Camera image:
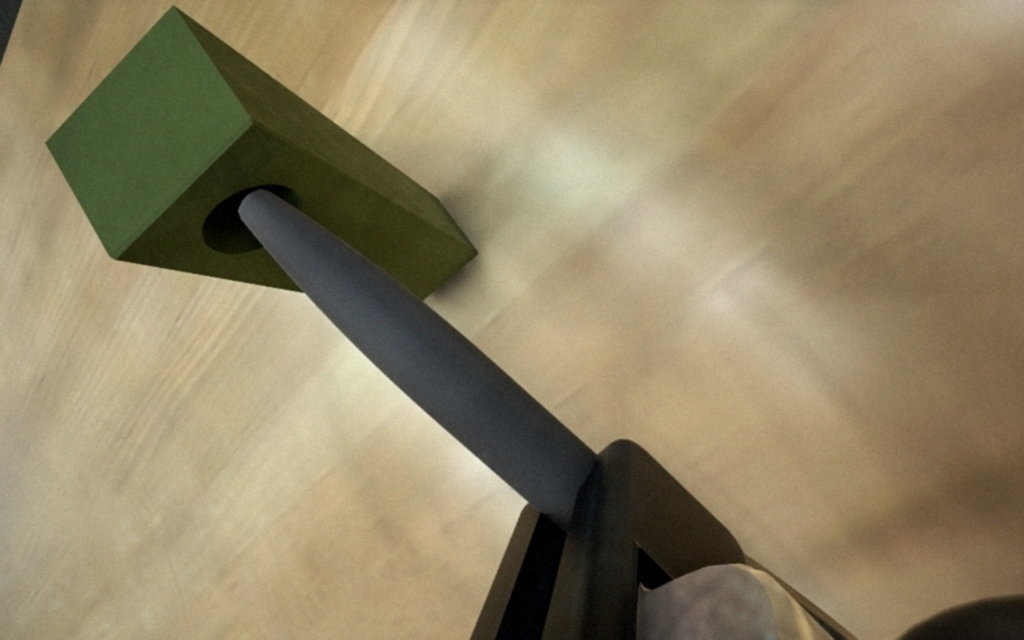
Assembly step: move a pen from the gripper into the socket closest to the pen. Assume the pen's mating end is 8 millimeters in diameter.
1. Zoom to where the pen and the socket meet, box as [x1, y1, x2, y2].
[0, 10, 420, 430]
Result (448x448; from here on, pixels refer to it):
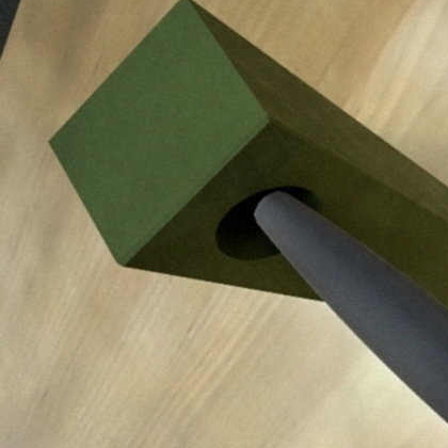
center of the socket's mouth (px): (271, 224)
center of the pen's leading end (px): (266, 203)
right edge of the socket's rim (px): (320, 200)
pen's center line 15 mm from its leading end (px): (371, 294)
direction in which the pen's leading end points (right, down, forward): [-0.74, -0.66, -0.08]
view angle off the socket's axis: 55 deg
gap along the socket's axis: 2.7 mm
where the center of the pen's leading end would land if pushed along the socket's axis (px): (254, 185)
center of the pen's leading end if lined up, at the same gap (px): (282, 241)
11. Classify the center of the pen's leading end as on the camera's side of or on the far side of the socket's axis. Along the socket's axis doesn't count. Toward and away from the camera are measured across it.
camera's side
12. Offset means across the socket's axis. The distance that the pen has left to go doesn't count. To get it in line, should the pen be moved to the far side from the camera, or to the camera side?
To the far side from the camera, 7.9 mm.
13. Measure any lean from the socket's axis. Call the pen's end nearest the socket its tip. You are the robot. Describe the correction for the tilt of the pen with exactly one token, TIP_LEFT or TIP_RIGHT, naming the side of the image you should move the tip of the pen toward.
TIP_RIGHT
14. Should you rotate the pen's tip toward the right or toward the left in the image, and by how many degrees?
Toward the right, 16°
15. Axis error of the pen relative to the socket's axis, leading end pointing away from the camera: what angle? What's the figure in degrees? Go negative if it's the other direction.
-13
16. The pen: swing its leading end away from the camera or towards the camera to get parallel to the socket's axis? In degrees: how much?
13 deg away
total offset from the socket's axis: 7.9 mm
